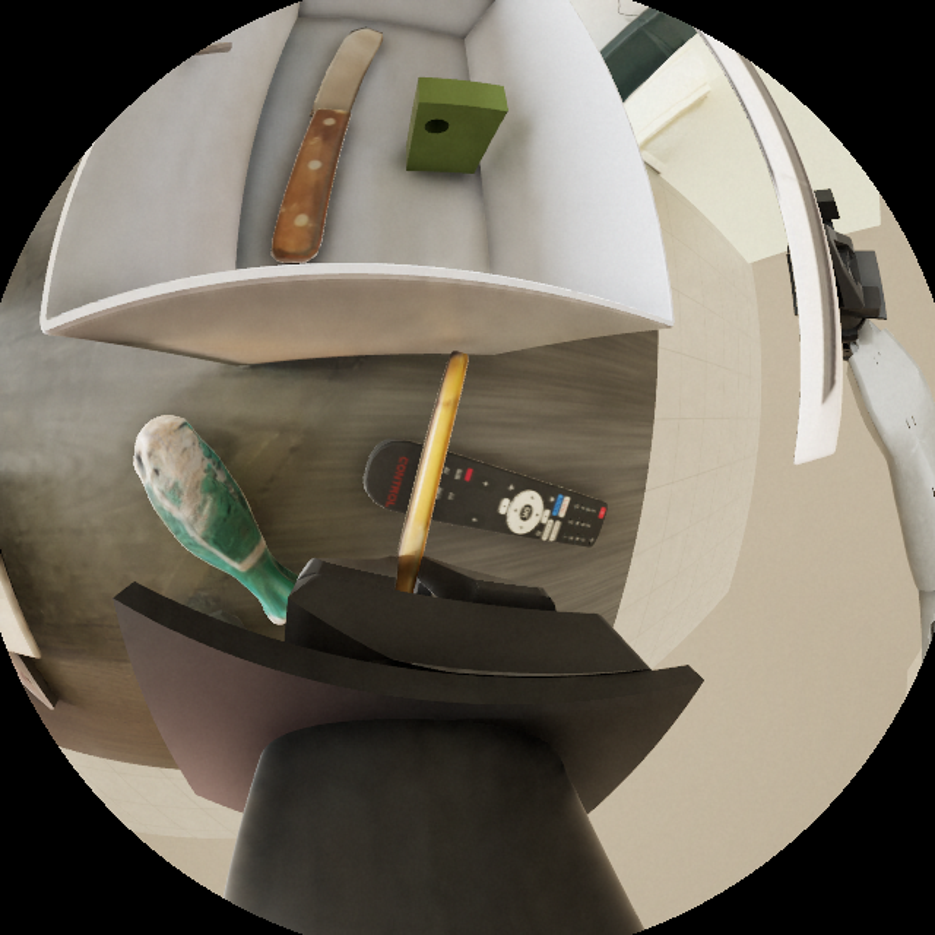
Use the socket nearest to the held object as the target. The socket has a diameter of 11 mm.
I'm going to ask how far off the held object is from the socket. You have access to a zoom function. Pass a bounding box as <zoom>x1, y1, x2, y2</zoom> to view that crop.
<zoom>280, 60, 700, 480</zoom>
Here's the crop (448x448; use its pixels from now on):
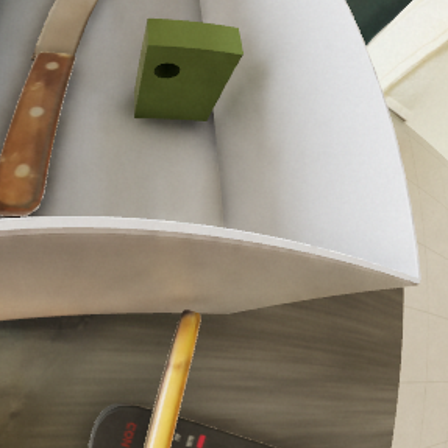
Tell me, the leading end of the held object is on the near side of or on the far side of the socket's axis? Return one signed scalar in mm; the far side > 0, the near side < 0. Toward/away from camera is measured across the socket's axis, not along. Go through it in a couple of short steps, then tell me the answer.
Leading end at (191, 312), socket at (166, 70)
Gap along the axis ≈ 112.7 mm
Pushed straight in, it lands at (175, 70)
Its miss has a component of 0.5 px to the far side
Scale that way ≈ 1.37 px/mm
Offset = 0.5 / 1.37 = 0.4 mm
Answer: 0.4
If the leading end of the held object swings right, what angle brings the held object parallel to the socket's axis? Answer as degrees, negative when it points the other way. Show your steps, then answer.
Leading end at (191, 312)
50 mm back along its center line: (157, 446)
If it were straight, that would be at (200, 446)
The difference has a component of 42.6 px left
At about 2.7 px/mm, that's 42.6 / 2.7 = 15.8 mm
Its back end leans asin(15.8 / 50) = 18° that way, so its leading end points right
Answer: -18
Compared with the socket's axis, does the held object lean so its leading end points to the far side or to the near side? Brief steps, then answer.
If it were straight, the held object would be seen about 85° from end-on
It's seen about 78° from end-on
Its back end leans 85 - 78 = 7° to the near side, so its leading end points to the far side
Answer: far side
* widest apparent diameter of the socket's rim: 26 px
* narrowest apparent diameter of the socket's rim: 15 px
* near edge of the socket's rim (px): (166, 63)
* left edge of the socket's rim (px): (153, 71)
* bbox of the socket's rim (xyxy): [153, 63, 179, 78]
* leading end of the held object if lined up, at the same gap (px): (181, 313)
